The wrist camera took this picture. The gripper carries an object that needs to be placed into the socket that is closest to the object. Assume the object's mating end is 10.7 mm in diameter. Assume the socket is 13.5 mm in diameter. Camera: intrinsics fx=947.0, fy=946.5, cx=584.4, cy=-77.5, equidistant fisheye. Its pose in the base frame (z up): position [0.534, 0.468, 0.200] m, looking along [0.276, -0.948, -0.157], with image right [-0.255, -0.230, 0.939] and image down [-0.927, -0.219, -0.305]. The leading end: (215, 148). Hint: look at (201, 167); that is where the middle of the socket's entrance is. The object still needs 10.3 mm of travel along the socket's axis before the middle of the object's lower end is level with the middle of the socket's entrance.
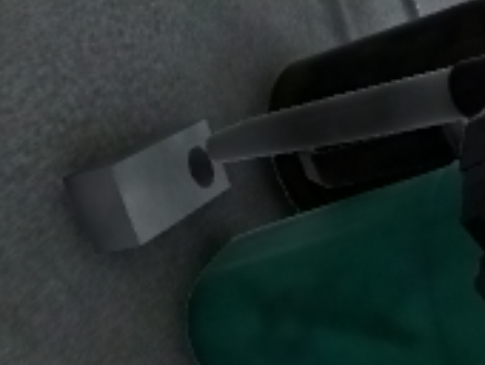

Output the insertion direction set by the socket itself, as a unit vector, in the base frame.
[0.00, 0.00, -1.00]

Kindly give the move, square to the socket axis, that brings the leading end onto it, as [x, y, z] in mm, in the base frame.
[-3.8, -4.8, 0.0]

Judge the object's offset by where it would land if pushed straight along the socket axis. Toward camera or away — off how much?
4.2 mm toward the camera.

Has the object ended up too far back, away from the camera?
No

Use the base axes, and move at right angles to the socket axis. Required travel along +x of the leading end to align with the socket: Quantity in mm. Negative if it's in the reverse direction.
-3.8

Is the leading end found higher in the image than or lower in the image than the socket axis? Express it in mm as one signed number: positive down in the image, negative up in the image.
-4.5

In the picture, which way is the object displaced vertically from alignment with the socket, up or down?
Up

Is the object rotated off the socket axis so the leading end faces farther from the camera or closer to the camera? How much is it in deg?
21° farther

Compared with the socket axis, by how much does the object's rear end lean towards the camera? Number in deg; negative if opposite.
+21

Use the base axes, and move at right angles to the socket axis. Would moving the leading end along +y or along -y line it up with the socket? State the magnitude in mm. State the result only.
4.8 mm -y
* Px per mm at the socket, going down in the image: 3.2
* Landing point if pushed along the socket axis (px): (190, 155)
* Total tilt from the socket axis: 21°
